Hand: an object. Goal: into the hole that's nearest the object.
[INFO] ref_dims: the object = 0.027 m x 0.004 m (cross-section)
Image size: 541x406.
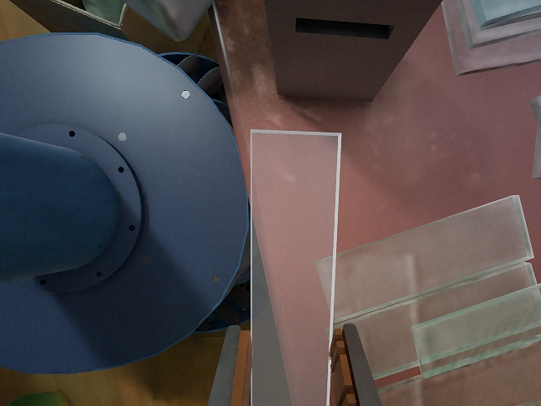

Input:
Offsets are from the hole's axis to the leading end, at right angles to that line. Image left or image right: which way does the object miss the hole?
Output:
Image left

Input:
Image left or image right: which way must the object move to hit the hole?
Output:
Image right

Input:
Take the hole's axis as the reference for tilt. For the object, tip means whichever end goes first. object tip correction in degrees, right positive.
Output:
3

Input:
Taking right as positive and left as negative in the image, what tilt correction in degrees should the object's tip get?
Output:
3°

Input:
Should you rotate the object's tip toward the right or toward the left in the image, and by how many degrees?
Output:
Toward the right, 3°

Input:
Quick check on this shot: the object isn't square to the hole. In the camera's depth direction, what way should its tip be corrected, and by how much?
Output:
Away from the camera, 5°
